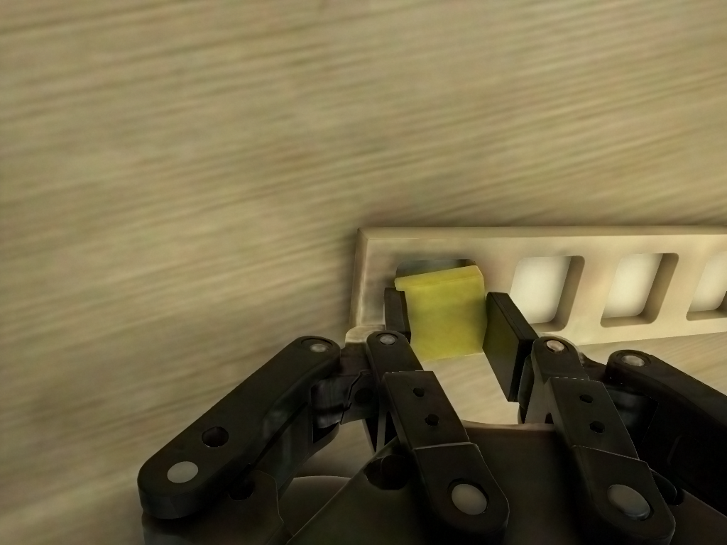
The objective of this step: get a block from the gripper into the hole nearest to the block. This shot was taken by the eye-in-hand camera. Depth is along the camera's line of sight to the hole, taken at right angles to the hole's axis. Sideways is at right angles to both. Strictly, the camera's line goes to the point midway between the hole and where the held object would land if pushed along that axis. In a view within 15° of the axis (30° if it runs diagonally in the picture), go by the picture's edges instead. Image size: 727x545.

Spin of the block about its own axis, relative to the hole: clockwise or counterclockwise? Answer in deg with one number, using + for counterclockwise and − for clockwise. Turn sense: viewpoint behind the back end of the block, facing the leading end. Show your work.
Across its leading end, its midline runs from (400, 314) to (480, 301)
Matched to the hole, that would run from (399, 304) to (480, 311)
So it's rolled about 16° counterclockwise
Answer: 16
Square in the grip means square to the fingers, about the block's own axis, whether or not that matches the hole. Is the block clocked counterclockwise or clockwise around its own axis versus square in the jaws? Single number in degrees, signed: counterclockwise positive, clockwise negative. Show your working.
Across its leading end, its midline runs from (400, 314) to (480, 301)
Square in the fingers, that would run from (399, 306) to (480, 309)
So it's rolled about 13° counterclockwise
Answer: 13
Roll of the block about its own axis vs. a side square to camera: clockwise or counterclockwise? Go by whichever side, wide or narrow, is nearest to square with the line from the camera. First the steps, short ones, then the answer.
Across its leading end, its midline runs from (400, 314) to (480, 301)
Square to the camera, that would run from (401, 320) to (479, 296)
So it's rolled about 9° clockwise
Answer: clockwise
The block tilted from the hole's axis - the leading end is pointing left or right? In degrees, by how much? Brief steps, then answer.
Leading end at (440, 308)
10 mm back along its center line: (444, 320)
If it were straight, that would be at (451, 321)
The difference has a component of 5.5 px left
At about 2.81 px/mm, that's 5.5 / 2.81 = 2.0 mm
Its back end leans asin(2.0 / 10) = 12° that way, so its leading end points right
Answer: right, 12°
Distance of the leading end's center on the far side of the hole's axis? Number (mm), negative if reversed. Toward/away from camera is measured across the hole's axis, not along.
-1.4
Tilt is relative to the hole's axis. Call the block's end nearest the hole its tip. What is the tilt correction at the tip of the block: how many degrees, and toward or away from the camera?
12° toward the camera
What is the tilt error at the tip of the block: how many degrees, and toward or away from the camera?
12° away from the camera
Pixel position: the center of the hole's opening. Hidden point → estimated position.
(432, 302)
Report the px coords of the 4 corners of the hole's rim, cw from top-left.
(397, 260), (478, 258), (462, 339), (386, 345)
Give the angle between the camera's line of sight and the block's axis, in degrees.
28°
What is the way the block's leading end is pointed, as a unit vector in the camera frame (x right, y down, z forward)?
[0.00, -0.38, 0.92]
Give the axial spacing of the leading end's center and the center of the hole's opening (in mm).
7.8 mm
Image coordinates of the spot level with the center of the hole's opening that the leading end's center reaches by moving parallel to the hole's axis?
(431, 299)
